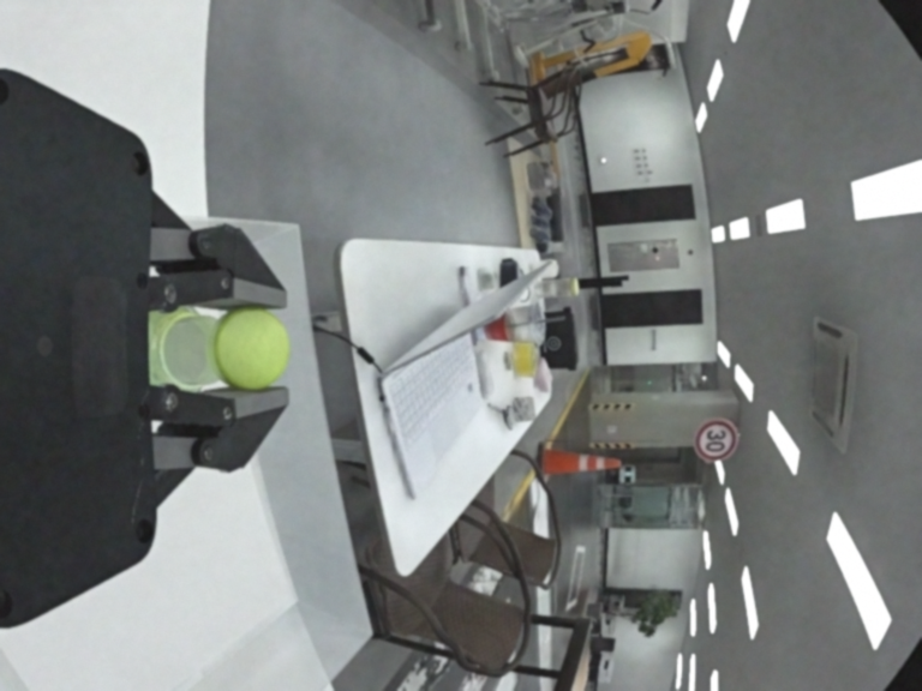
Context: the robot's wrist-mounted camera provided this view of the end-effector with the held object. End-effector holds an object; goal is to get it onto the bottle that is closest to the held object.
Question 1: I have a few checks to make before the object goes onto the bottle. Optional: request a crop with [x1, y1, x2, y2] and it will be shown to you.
[110, 280, 280, 450]
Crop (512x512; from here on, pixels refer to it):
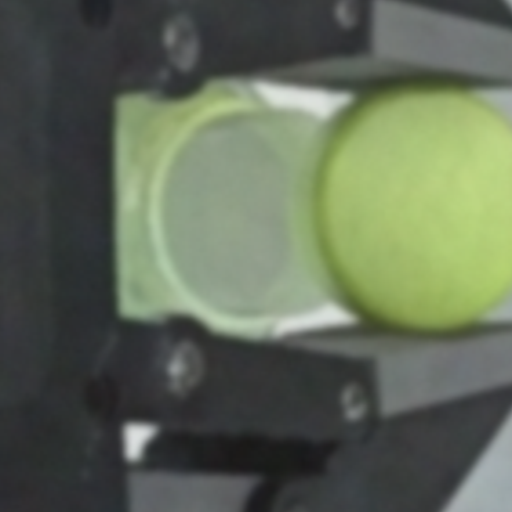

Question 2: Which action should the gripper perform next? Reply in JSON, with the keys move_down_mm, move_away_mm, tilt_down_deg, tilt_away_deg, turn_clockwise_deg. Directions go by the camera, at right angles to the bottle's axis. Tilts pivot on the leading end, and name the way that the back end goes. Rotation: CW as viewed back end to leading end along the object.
{"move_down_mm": -0.3, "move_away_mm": -11.9, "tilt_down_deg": 0, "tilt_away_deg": 21, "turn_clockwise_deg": 0}

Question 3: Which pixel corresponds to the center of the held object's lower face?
(402,208)

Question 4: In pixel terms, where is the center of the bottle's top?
(290,212)

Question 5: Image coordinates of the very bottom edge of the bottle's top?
(297,318)

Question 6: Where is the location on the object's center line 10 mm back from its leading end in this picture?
(428,207)

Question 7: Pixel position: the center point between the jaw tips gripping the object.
(442,207)

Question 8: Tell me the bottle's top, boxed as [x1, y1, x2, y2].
[202, 109, 370, 316]

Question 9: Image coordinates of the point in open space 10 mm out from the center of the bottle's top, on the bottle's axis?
(336,209)

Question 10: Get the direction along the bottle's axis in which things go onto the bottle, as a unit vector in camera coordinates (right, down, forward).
[-0.92, 0.04, 0.40]

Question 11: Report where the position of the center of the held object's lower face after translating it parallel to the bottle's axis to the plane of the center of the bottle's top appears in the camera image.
(364,210)
